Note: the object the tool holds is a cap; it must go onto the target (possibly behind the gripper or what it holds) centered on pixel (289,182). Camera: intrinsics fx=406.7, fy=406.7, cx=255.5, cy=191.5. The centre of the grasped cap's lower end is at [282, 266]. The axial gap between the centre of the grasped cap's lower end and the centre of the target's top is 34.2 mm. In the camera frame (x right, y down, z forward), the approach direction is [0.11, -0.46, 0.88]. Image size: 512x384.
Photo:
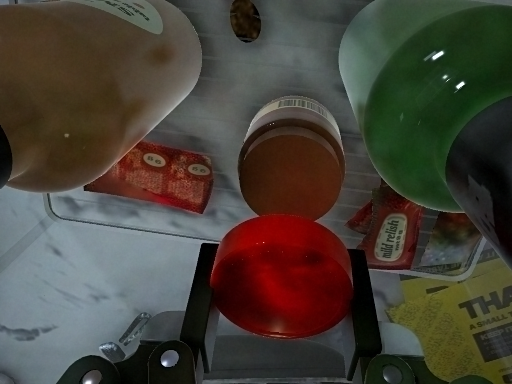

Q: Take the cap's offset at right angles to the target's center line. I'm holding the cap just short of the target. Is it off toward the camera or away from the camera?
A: It's off away from the camera.
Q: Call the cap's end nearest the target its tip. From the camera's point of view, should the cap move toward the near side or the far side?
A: Toward the near side.
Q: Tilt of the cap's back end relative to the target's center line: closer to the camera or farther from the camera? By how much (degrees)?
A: 8° farther
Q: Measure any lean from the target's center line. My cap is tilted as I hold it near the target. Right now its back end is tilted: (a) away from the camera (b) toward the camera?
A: a
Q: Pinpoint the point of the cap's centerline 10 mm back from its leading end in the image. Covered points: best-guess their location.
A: [280, 289]
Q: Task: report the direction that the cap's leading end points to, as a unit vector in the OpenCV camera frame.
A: [0.11, -0.57, 0.81]
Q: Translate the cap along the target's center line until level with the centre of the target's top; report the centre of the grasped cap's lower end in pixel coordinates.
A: [287, 214]
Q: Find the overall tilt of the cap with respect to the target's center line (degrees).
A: 8
